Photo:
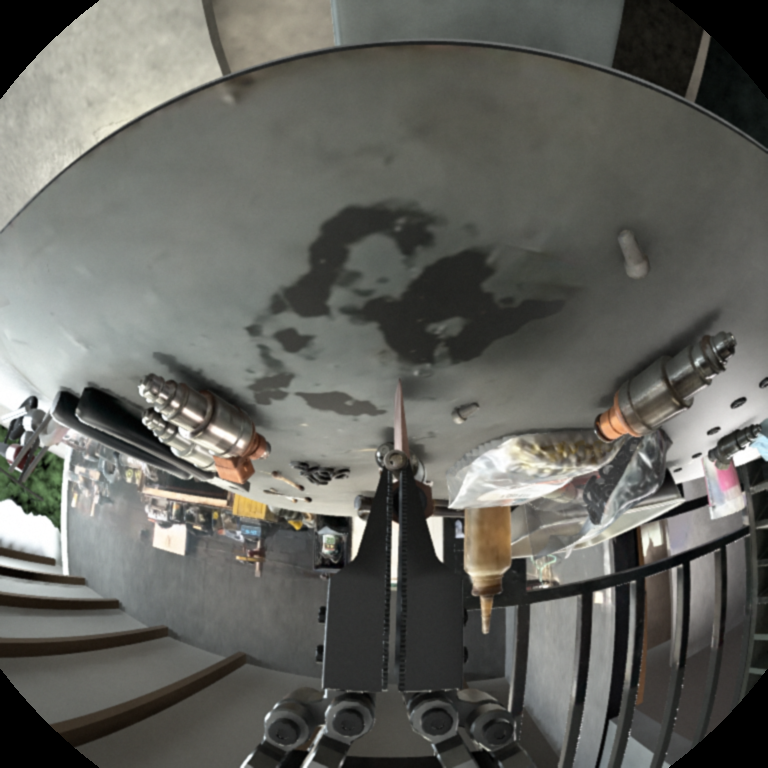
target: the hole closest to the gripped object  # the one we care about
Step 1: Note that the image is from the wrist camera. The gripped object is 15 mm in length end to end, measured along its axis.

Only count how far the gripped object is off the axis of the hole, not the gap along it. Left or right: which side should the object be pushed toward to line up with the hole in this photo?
right
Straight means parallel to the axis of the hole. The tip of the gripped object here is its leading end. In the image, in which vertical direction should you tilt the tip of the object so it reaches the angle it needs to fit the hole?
Up
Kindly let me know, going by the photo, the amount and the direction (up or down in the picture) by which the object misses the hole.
Up, 7.9 mm
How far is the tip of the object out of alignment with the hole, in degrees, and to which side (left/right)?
11.8 degrees, right
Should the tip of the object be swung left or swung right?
It should be swung left.
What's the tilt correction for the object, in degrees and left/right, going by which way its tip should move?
11.8° left
